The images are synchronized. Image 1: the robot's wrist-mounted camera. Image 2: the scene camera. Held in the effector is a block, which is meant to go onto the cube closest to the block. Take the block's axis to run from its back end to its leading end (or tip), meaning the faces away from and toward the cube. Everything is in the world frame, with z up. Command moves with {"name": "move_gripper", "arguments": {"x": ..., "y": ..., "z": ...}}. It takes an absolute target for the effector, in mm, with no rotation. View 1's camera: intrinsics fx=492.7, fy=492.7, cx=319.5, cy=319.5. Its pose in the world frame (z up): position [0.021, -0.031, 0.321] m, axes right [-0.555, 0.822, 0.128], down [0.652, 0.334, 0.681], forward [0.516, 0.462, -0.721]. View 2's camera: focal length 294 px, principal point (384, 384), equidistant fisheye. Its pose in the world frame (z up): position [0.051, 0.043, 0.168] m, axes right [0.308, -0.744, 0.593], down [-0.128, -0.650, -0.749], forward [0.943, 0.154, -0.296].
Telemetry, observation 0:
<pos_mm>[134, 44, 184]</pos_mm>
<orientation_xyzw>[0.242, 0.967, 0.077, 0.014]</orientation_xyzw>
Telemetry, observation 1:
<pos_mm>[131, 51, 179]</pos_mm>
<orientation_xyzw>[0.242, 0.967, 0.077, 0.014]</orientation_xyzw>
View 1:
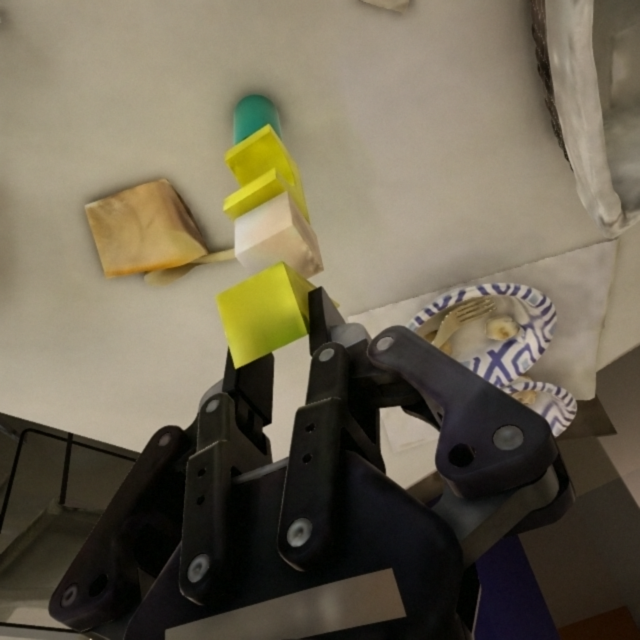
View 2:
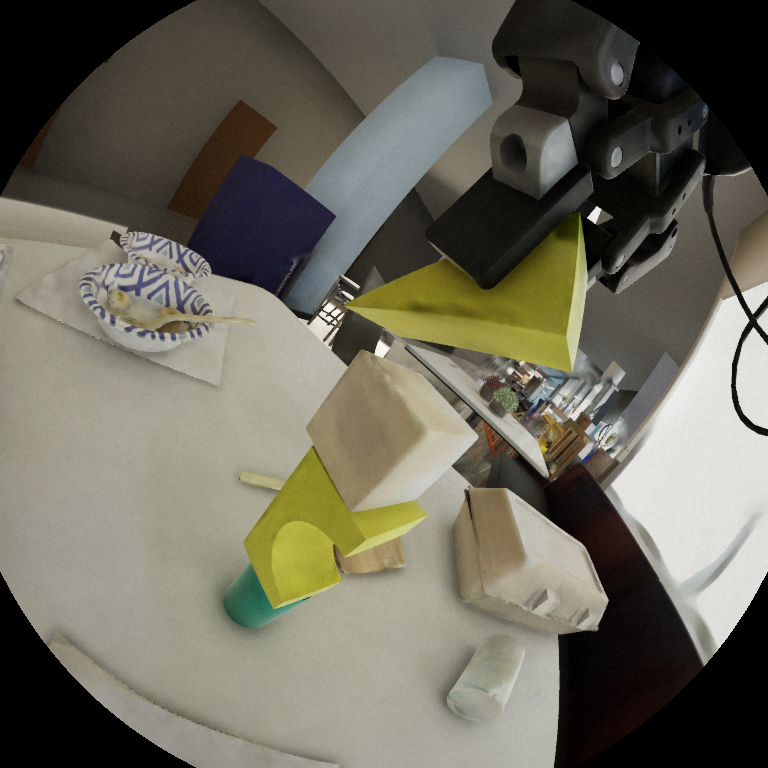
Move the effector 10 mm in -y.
{"name": "move_gripper", "arguments": {"x": 131, "y": 41, "z": 179}}

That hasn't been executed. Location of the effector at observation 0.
[134, 44, 184]

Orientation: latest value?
[0.242, 0.967, 0.077, 0.014]

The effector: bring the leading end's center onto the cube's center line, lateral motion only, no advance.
{"name": "move_gripper", "arguments": {"x": 125, "y": 47, "z": 179}}
